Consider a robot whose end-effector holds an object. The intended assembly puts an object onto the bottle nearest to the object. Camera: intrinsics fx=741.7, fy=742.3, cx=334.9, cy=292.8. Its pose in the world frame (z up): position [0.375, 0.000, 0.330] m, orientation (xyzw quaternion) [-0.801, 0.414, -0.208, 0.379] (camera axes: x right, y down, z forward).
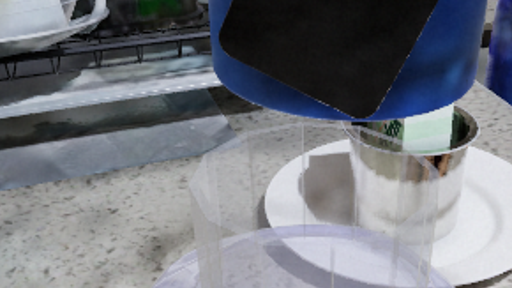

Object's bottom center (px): [344, 71]
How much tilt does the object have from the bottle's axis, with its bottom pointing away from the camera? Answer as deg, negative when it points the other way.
-1
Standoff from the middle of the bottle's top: 7 mm
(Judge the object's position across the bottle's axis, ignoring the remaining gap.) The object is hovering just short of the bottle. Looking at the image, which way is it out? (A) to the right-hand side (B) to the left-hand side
A
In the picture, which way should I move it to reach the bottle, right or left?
left
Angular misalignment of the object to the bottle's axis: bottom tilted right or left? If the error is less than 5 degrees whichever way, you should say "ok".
ok
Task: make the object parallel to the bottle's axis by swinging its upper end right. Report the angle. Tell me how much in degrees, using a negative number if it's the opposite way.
-1
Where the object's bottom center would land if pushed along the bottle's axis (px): [343, 112]
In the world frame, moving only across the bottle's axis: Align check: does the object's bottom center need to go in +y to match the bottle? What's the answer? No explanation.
No
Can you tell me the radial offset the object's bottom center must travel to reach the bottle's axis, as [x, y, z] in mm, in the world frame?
[-20.2, -9.0, 0.0]
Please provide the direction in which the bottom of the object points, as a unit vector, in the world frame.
[-0.03, 0.00, -1.00]
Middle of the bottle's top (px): [316, 177]
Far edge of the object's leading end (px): [343, 29]
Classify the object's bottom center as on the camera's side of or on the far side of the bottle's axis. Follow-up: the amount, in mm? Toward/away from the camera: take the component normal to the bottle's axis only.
Far side, 22 mm
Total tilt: 1 degree
